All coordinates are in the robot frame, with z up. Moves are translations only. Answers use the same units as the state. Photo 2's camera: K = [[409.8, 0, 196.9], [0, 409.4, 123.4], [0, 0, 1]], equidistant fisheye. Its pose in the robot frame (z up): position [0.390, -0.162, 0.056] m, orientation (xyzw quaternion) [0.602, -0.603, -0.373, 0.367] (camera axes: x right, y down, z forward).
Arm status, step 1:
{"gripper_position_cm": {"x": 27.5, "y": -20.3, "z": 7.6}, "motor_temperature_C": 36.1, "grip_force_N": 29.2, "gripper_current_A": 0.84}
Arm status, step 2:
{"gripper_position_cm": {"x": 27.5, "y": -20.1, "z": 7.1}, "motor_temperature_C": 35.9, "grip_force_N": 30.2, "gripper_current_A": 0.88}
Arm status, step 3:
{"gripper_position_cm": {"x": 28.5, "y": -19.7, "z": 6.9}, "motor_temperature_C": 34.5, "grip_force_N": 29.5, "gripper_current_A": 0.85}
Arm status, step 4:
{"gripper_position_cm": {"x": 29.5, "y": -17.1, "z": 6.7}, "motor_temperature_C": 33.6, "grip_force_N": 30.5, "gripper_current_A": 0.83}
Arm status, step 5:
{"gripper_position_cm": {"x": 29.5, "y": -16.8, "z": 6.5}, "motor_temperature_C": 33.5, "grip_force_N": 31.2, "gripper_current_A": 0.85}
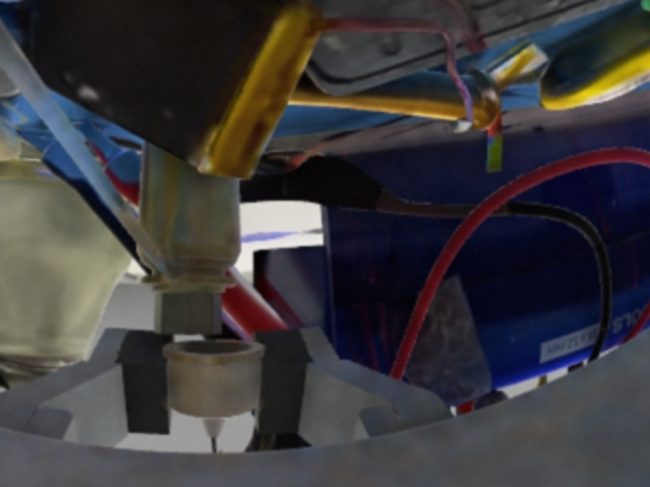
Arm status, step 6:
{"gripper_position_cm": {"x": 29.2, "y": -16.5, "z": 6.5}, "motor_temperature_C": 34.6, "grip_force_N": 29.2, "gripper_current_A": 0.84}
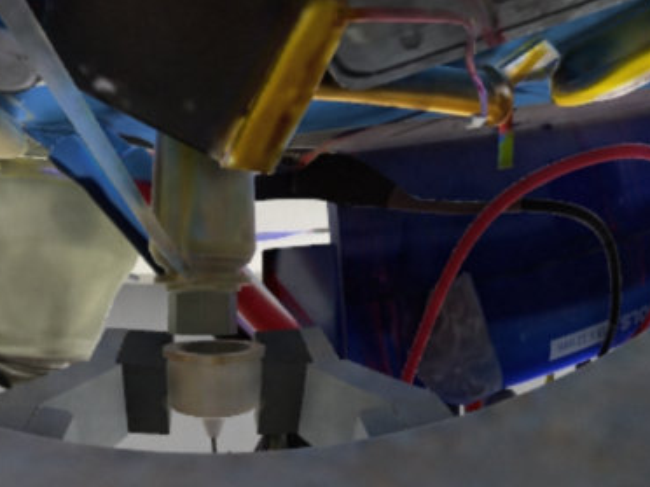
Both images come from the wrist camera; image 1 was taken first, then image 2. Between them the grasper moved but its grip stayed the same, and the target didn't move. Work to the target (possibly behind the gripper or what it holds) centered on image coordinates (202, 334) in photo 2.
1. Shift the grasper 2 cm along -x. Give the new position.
{"x": 27.2, "y": -16.5, "z": 6.5}
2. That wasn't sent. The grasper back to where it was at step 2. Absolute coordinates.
{"x": 27.5, "y": -20.1, "z": 7.1}
